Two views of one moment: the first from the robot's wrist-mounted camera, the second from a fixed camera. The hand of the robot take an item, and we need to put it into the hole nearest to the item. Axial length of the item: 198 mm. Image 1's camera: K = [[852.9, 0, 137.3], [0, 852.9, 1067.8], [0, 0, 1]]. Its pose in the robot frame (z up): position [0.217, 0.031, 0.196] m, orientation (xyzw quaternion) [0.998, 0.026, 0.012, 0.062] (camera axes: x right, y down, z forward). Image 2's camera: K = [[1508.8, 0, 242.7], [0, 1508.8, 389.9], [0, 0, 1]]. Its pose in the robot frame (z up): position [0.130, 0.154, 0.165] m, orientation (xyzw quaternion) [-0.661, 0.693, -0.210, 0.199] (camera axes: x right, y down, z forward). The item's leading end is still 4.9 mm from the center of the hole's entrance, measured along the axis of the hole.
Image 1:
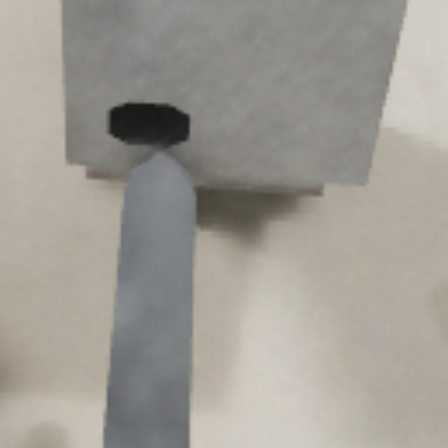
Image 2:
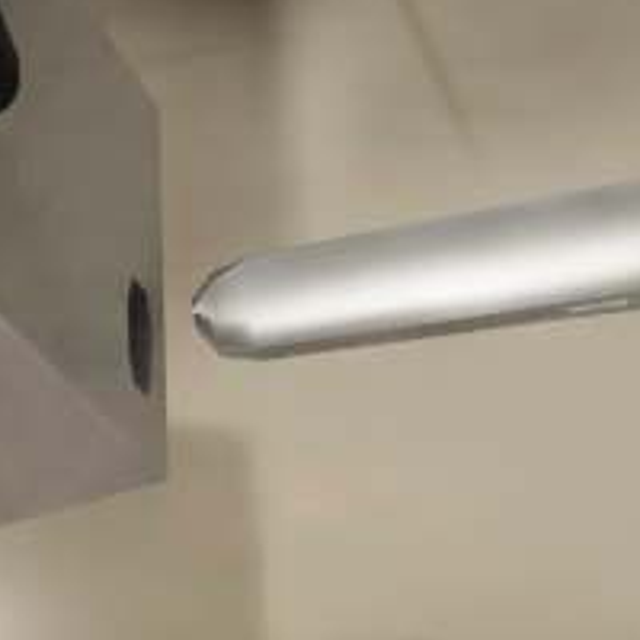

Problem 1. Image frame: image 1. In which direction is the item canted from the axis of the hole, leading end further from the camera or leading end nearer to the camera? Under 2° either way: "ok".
nearer
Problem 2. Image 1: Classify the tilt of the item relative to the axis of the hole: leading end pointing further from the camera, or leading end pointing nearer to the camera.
nearer
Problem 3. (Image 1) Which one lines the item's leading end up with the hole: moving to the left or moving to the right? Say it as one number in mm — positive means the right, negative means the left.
-2
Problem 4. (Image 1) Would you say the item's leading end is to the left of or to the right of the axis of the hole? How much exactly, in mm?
right, 2 mm
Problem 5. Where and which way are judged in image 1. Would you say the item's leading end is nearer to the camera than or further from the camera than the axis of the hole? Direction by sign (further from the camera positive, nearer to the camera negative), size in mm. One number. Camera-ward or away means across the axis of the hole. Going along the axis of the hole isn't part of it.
2
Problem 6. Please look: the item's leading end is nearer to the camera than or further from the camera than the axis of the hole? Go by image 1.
further
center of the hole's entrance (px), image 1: (149, 124)
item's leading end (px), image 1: (161, 167)
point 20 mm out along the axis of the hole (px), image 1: (144, 208)
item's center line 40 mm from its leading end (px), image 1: (148, 403)
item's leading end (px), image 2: (197, 317)
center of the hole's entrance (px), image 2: (140, 336)
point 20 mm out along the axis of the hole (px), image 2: (332, 276)
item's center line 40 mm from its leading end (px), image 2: (613, 247)
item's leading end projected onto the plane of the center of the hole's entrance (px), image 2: (152, 331)
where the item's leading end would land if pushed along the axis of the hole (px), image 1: (162, 147)
